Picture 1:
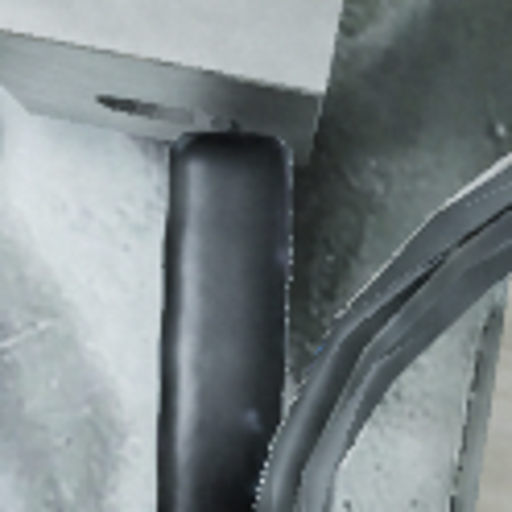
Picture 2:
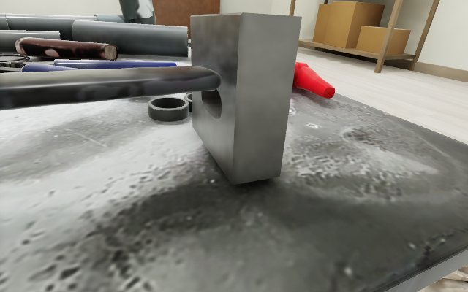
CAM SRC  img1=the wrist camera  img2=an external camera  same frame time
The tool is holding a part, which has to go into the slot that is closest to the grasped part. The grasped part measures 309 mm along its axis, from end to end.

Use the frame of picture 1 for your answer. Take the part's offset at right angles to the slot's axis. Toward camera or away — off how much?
11.9 mm toward the camera.

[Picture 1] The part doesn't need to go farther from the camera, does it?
Yes, it does.

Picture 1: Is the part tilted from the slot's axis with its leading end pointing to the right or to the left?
left

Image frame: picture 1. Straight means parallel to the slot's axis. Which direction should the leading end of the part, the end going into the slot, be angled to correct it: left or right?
right

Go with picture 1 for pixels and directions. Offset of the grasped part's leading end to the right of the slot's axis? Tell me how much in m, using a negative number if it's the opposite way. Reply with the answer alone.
0.0107

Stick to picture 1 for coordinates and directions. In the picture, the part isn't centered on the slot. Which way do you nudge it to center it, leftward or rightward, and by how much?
Leftward, 10.7 mm
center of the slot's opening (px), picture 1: [168, 114]
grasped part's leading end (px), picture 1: [230, 132]
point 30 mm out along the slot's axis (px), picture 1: [136, 284]
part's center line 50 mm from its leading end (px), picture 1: [219, 440]
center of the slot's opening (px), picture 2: [210, 99]
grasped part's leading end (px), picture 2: [211, 76]
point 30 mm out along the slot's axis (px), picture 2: [124, 103]
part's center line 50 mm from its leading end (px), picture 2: [13, 89]
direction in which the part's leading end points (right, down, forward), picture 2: [0.86, -0.18, 0.47]
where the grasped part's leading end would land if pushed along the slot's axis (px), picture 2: [221, 76]
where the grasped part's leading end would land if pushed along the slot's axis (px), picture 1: [234, 111]

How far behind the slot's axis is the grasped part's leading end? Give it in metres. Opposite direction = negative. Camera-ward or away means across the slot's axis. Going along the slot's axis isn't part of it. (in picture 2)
-0.0141

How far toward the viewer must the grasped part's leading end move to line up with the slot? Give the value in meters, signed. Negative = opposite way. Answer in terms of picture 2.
-0.0141
